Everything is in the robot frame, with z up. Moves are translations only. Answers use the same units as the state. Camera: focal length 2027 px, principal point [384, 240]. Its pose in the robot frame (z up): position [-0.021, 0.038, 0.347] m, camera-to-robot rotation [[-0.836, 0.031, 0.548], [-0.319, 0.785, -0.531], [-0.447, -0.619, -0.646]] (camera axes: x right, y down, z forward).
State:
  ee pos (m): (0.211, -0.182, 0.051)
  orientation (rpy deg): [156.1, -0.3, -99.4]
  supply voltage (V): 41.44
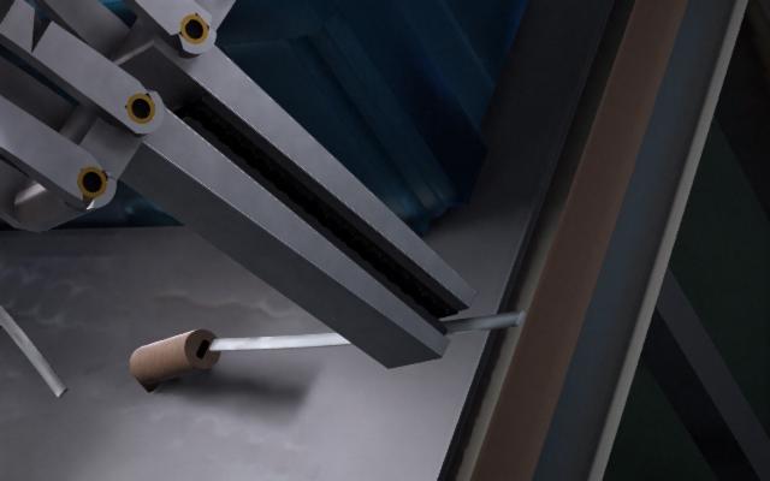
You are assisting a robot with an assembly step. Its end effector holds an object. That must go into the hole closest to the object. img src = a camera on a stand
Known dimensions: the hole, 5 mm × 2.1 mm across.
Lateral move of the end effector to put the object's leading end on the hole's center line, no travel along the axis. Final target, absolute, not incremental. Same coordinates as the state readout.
(0.212, -0.181, 0.052)
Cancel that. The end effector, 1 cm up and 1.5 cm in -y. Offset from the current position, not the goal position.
(0.000, -0.015, 0.010)
